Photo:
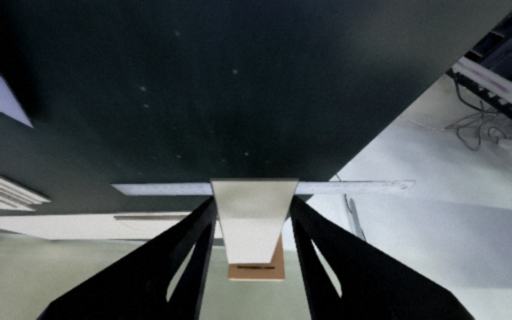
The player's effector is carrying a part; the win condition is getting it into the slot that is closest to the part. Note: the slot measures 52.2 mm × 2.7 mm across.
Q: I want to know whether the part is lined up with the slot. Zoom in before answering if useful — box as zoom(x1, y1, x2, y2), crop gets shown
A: zoom(150, 160, 290, 300)
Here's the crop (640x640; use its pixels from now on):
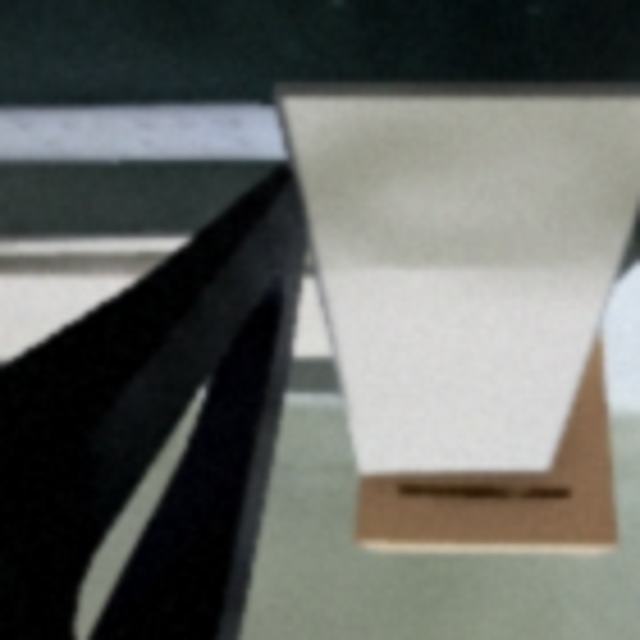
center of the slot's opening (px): x=484, y=491
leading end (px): x=455, y=468
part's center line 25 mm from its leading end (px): x=457, y=439
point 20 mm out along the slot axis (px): x=483, y=484
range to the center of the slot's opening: 27.4 cm
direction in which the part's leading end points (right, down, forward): [-0.05, 0.72, 0.69]
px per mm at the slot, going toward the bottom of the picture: 3.9
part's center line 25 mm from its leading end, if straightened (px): x=451, y=455
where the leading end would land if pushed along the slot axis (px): x=459, y=481
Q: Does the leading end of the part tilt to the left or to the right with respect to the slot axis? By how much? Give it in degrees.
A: 3° left
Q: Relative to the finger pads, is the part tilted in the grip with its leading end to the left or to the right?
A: left
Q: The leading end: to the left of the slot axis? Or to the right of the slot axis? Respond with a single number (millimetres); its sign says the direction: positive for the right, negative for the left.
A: -7.5
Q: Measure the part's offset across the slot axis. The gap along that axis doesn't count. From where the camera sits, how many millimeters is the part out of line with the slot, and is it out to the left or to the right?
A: 7.5 mm, to the left
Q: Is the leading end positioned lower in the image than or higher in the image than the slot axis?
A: higher
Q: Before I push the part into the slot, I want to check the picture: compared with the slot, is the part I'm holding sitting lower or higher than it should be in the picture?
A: higher
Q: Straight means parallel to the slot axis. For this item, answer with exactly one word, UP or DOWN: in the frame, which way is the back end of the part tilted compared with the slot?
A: UP
